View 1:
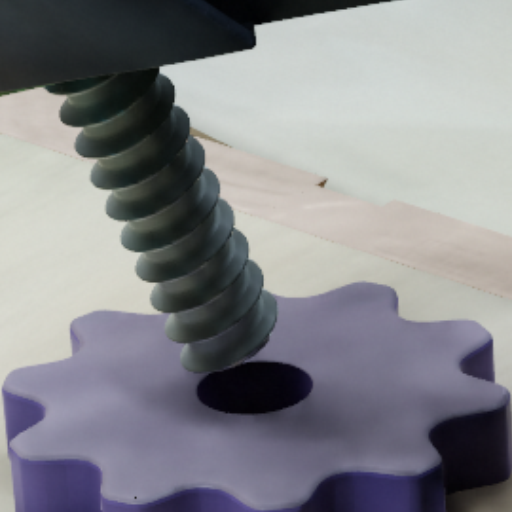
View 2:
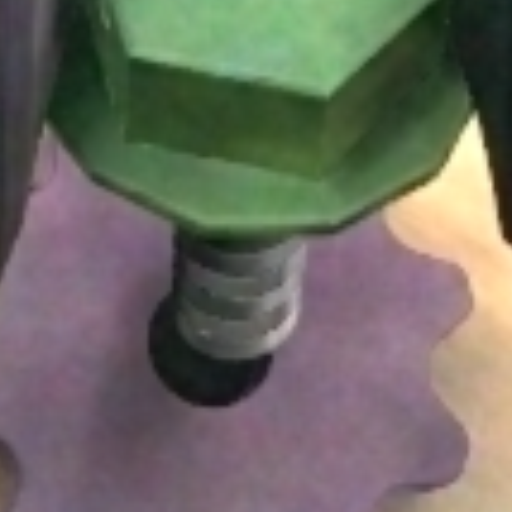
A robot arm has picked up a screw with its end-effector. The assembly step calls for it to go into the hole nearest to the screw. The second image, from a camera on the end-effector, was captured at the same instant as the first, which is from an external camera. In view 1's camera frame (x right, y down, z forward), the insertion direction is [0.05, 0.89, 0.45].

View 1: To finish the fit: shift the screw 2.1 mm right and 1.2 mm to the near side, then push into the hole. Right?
No. Tilt the screw's back end 18 deg right and 7 deg to the far side, pivoting on its leading end. Then make that move, and push it straight in.
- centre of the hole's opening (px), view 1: x=254, y=386
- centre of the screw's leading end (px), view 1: x=230, y=348
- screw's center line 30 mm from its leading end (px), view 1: x=120, y=119
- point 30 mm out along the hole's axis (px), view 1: x=234, y=122
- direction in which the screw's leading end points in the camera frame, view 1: [0.35, 0.77, 0.54]
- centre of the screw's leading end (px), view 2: x=229, y=310
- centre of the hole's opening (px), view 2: x=211, y=342
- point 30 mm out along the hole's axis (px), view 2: x=285, y=282
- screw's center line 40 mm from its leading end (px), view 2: x=246, y=75
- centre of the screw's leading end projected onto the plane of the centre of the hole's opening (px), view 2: x=220, y=318
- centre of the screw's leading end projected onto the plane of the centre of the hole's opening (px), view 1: x=233, y=382
